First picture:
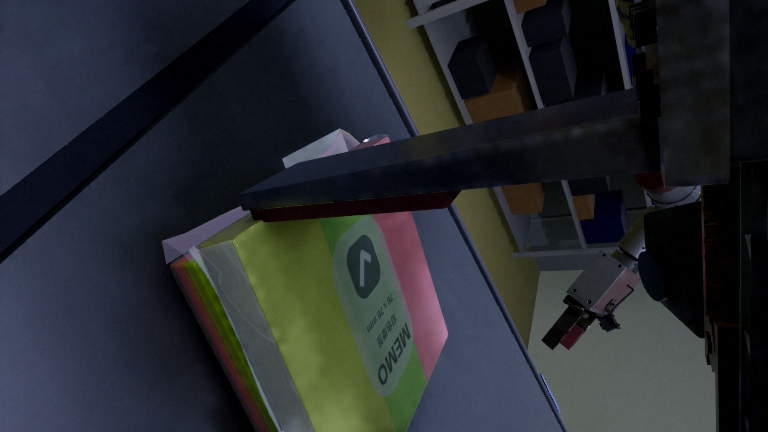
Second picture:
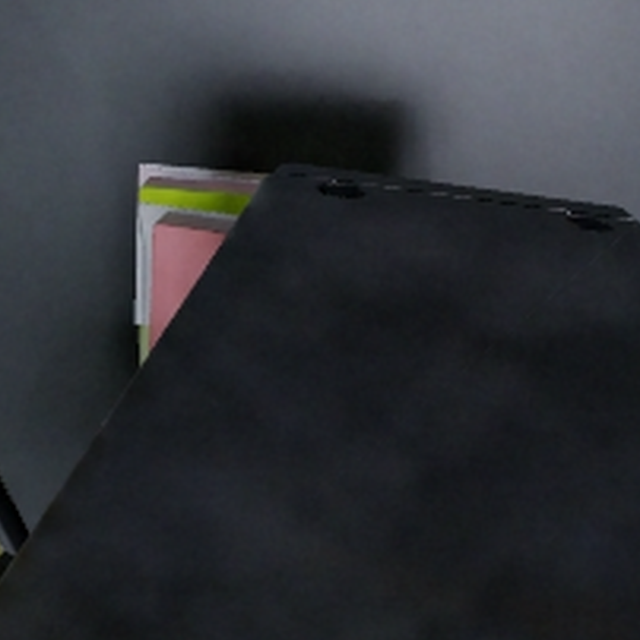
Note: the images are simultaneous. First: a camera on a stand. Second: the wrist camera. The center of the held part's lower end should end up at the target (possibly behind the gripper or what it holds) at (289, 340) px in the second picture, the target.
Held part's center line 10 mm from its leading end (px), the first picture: [377, 305]
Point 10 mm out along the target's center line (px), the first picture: [371, 307]

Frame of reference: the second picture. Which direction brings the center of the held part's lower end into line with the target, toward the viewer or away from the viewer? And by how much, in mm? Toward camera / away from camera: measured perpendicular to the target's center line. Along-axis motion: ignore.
Toward, 4 mm

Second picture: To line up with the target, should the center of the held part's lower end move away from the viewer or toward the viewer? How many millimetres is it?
Toward, 4 mm
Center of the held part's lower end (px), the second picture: [310, 368]
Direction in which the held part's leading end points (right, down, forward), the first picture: [-0.88, 0.13, 0.46]
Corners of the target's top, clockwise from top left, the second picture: [134, 183], [459, 210], [420, 472], [137, 457]

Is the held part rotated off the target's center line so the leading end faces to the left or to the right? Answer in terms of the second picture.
Right

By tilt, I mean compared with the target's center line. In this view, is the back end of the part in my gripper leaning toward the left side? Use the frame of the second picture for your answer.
Yes
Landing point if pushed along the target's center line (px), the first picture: [330, 306]
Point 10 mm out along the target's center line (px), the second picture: [287, 360]
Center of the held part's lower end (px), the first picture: [347, 306]

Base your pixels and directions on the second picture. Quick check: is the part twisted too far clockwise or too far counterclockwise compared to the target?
clockwise

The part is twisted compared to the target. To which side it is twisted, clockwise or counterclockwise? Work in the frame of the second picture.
Clockwise
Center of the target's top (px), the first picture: [345, 306]
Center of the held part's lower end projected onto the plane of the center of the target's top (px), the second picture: [311, 355]

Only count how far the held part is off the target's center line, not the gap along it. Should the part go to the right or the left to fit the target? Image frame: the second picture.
It should go to the left.

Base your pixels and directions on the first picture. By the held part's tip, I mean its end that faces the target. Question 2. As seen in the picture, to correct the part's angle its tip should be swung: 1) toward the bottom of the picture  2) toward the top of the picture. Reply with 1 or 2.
2

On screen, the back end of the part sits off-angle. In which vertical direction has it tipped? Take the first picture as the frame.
Up

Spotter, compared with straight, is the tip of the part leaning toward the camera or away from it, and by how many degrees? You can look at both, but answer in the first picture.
Toward the camera, 5.2°

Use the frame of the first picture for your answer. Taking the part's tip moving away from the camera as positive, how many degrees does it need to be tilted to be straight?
5.2°
